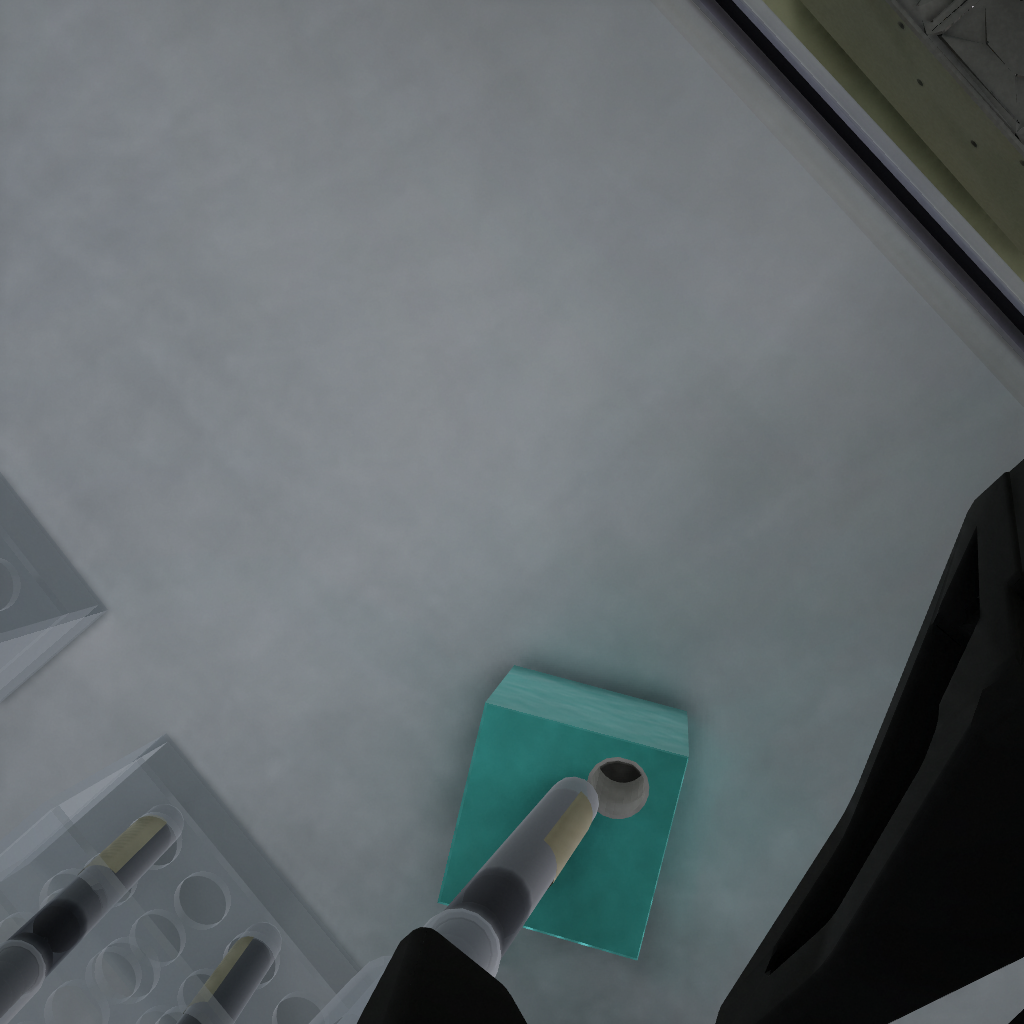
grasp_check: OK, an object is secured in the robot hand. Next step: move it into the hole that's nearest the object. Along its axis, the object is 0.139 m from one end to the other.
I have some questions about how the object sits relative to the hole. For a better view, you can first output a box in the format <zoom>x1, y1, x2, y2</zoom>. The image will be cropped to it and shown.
<zoom>490, 700, 690, 900</zoom>
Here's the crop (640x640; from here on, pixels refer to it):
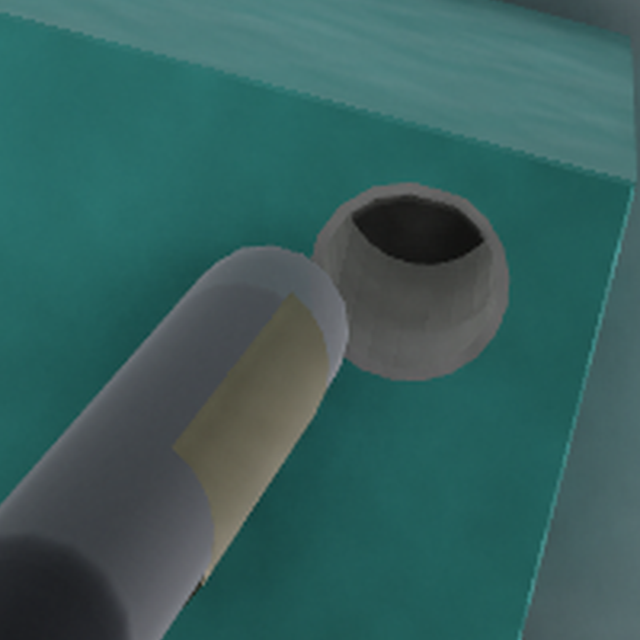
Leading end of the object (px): x=276, y=315
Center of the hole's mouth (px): x=406, y=280
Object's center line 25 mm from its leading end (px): x=191, y=425
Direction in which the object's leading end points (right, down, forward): [0.23, -0.01, 0.97]
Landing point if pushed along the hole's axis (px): x=280, y=303
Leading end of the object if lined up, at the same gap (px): x=404, y=291
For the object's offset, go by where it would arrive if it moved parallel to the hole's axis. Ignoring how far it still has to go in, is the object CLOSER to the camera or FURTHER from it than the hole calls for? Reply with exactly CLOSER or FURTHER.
FURTHER
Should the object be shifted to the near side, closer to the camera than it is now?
Yes
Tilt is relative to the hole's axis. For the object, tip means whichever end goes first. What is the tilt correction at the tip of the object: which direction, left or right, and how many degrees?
Left, 6°
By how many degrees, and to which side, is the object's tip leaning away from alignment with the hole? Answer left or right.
6 degrees, right
